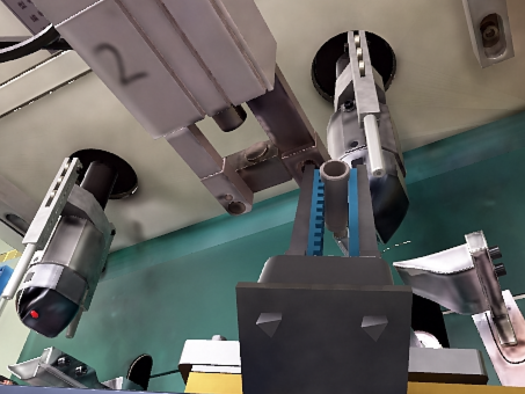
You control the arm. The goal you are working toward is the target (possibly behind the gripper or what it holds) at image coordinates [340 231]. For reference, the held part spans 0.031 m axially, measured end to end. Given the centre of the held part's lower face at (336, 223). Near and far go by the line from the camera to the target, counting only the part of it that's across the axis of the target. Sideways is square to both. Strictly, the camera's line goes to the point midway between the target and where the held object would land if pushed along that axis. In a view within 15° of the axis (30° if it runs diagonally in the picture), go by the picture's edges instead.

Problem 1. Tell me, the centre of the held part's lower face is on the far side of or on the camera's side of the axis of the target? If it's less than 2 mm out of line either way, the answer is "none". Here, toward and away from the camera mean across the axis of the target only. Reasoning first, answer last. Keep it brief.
Bottom at (336, 223), target at (340, 231)
Gap along the axis ≈ 4.6 mm
Pushed straight on, it lands at (340, 230)
Its miss has a component of 1.1 px away from the camera
Scale that way ≈ 1.75 px/mm
Offset = 1.1 / 1.75 = 0.6 mm
Answer: none

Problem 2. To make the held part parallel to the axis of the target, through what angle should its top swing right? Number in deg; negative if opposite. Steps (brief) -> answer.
Bottom at (336, 223)
30 mm back along its center line: (334, 169)
If it were straight, that would be at (304, 174)
The difference has a component of 27.9 px right
At about 2.77 px/mm, that's 27.9 / 2.77 = 10.1 mm
Its top leans asin(10.1 / 30) = 20° that way, so its bottom points left
Answer: -20

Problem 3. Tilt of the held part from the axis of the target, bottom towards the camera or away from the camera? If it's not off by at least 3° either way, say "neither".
Away
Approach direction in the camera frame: [0.44, 0.61, 0.66]
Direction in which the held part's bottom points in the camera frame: [0.08, 0.67, 0.74]
